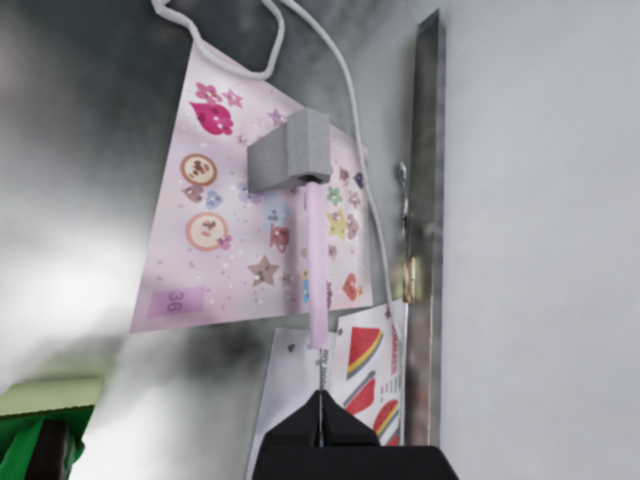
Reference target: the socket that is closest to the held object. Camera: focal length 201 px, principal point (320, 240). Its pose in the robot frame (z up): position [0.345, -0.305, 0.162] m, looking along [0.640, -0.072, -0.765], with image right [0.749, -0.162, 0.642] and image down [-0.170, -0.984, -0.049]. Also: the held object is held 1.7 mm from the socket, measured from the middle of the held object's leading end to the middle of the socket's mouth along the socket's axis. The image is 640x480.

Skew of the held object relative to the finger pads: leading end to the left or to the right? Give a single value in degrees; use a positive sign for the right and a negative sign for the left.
-0.7
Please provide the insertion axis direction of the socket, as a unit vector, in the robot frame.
[0.16, 0.99, 0.00]
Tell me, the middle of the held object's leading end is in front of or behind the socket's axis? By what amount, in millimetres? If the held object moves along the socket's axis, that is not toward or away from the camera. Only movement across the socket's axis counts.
3 mm behind
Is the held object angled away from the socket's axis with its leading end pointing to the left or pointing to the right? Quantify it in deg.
0.8° right
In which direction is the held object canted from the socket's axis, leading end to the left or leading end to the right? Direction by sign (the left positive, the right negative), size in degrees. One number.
-0.8
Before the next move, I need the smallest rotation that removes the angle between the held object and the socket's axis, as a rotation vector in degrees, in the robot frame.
[0, 0, 1]
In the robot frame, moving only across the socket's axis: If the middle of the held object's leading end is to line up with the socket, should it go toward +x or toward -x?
-x
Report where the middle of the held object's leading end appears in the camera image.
(314, 183)
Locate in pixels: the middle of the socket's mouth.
(310, 179)
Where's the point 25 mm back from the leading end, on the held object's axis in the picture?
(315, 220)
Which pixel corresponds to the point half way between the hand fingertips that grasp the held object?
(321, 399)
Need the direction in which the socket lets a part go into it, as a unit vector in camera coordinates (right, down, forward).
[-0.04, -1.00, 0.03]
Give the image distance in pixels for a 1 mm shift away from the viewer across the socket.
0.5
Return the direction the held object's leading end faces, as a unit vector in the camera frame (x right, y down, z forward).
[-0.03, -1.00, 0.03]
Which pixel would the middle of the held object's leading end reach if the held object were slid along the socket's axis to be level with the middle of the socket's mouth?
(314, 181)
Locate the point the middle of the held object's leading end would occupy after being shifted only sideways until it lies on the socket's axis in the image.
(310, 182)
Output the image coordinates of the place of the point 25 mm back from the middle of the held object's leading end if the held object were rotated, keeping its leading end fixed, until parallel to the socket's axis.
(315, 220)
